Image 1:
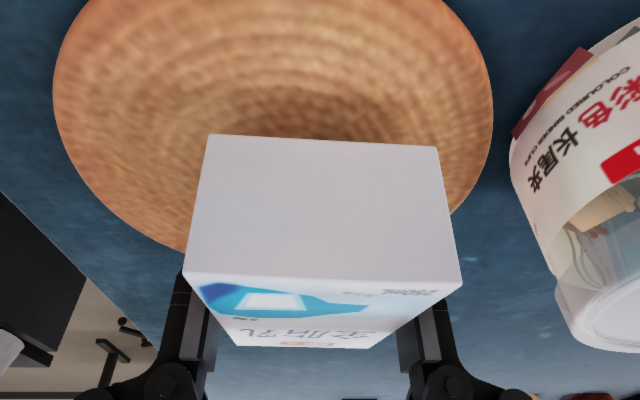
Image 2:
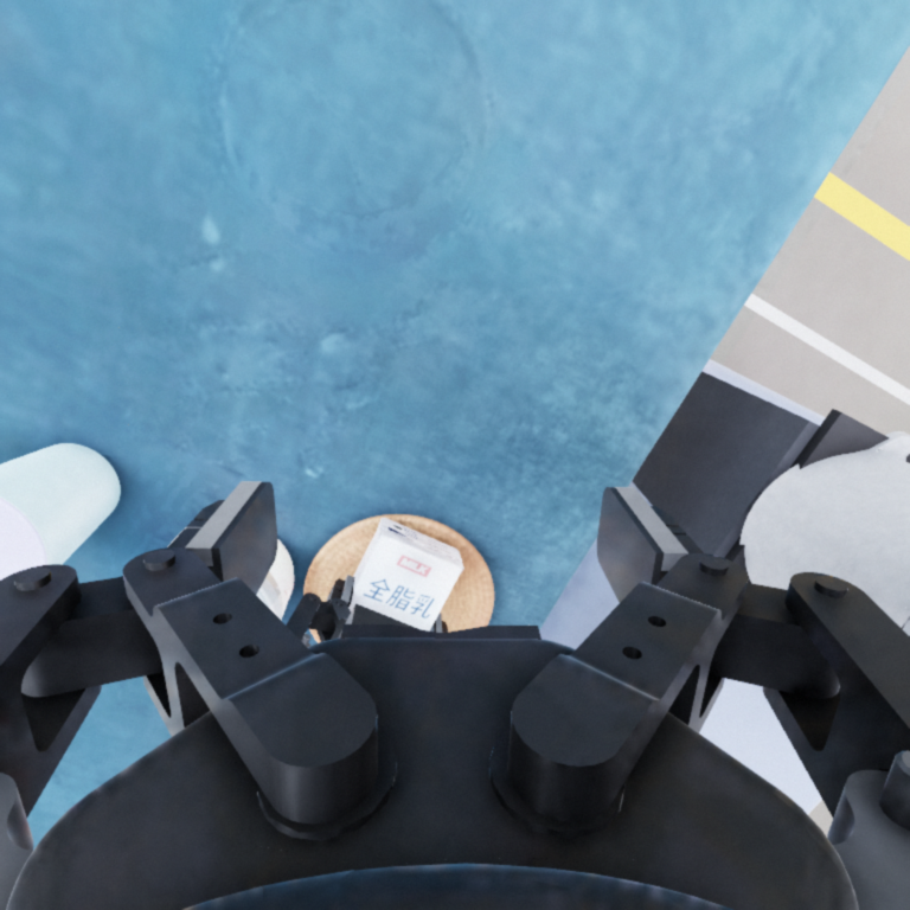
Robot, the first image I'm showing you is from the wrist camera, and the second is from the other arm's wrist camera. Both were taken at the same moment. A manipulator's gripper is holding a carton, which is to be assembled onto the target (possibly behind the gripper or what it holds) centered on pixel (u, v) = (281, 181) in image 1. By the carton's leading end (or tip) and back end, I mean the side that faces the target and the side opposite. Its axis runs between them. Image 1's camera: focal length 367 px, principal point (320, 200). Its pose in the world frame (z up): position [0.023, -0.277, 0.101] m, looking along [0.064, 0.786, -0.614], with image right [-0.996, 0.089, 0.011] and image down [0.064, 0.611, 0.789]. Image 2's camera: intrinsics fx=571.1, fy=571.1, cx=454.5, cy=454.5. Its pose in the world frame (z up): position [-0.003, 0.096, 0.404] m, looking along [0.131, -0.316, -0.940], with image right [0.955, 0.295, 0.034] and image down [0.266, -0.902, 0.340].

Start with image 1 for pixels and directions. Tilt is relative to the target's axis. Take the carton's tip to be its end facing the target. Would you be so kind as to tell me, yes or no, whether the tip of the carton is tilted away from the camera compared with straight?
No
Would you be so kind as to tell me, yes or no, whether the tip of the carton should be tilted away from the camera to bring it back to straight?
Yes
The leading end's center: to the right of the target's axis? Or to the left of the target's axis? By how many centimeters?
Right, 1.26 cm
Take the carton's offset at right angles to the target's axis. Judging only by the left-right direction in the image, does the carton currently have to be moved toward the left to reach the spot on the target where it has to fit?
Yes
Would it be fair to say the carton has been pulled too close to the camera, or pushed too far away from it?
pushed
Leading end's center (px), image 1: (312, 223)
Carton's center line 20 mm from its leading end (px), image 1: (311, 271)
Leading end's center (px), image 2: (390, 591)
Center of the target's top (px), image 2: (398, 604)
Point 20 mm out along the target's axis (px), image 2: (397, 619)
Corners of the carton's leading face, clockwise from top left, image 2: (383, 515), (457, 548), (397, 662), (324, 633)
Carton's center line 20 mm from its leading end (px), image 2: (390, 603)
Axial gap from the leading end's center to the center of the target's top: 0.92 cm
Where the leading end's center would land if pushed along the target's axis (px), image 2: (391, 584)
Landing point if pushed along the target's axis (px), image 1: (312, 205)
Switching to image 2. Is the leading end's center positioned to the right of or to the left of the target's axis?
Left
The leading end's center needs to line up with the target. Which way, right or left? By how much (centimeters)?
Right, 0.73 cm
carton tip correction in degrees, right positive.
3
